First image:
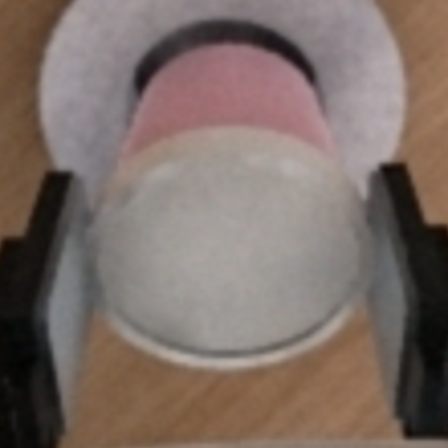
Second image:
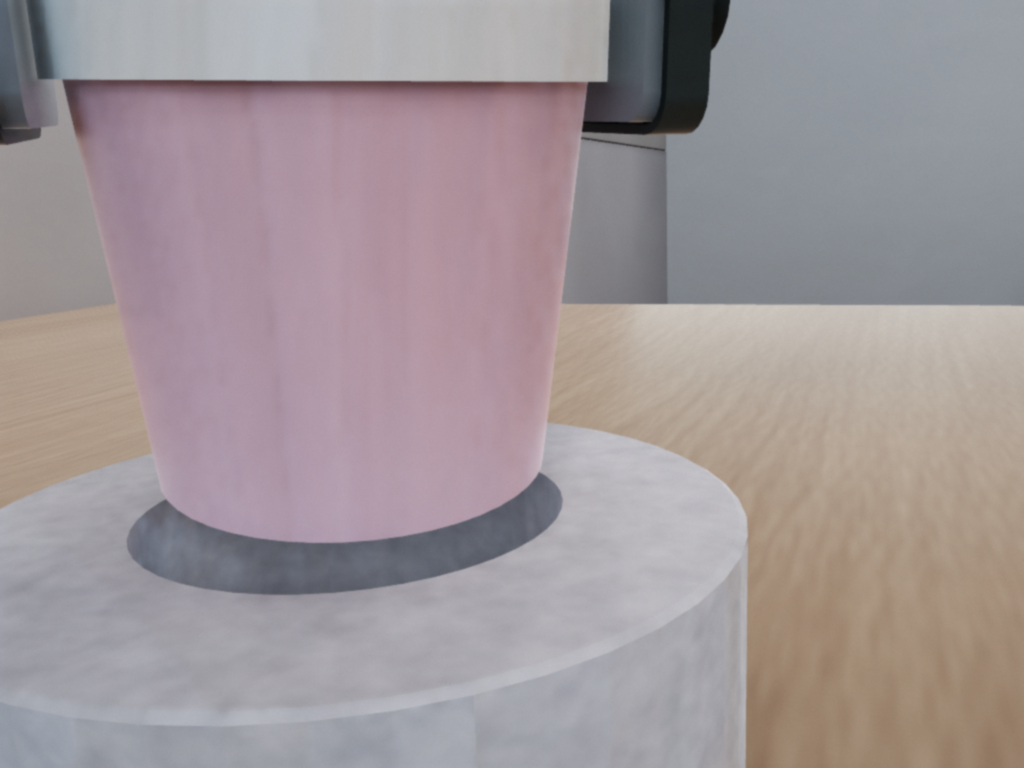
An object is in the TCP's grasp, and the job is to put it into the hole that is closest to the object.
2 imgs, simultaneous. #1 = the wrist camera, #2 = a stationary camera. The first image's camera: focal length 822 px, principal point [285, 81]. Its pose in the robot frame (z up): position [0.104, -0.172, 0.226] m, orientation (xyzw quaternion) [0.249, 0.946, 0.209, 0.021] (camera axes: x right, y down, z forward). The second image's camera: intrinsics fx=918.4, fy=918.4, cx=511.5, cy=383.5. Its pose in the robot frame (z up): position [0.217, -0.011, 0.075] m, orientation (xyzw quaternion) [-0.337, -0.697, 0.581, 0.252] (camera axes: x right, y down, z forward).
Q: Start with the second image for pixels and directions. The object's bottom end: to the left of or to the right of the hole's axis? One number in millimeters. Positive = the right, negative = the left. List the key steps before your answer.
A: Leading end at [357, 454], hole at [352, 505]
Gap along the axis ≈ 6.2 mm
Pushed straight in, it lands at [360, 504]
Its miss has a component of 8.3 px to the right
Scale that way ≈ 8.5 px/mm
Offset = 8.3 / 8.5 = 1.0 mm
So: 1.0
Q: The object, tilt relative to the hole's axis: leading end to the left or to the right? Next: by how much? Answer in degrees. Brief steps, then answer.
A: Leading end at [357, 454]
30 mm back along its center line: [343, 197]
If it were straight, that would be at [337, 195]
The difference has a component of 6.0 px to the right
At about 9.23 px/mm, that's 6.0 / 9.23 = 0.7 mm
Its rear end leans asin(0.7 / 30) = 1° that way, so its leading end points to the left
So: left, 1°
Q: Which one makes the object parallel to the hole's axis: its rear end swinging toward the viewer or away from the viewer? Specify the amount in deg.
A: away, 7°
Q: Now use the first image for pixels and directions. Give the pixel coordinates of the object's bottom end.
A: [229, 123]
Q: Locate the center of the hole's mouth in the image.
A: [225, 112]
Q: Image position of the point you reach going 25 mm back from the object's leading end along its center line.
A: [229, 187]
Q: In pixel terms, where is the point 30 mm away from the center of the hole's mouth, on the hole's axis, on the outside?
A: [224, 173]
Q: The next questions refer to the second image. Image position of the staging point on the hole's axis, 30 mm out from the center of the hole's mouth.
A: [332, 252]
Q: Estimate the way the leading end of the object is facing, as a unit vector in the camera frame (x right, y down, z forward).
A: [0.00, 0.95, 0.31]
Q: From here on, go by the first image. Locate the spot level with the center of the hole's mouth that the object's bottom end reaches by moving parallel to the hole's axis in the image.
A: [229, 112]
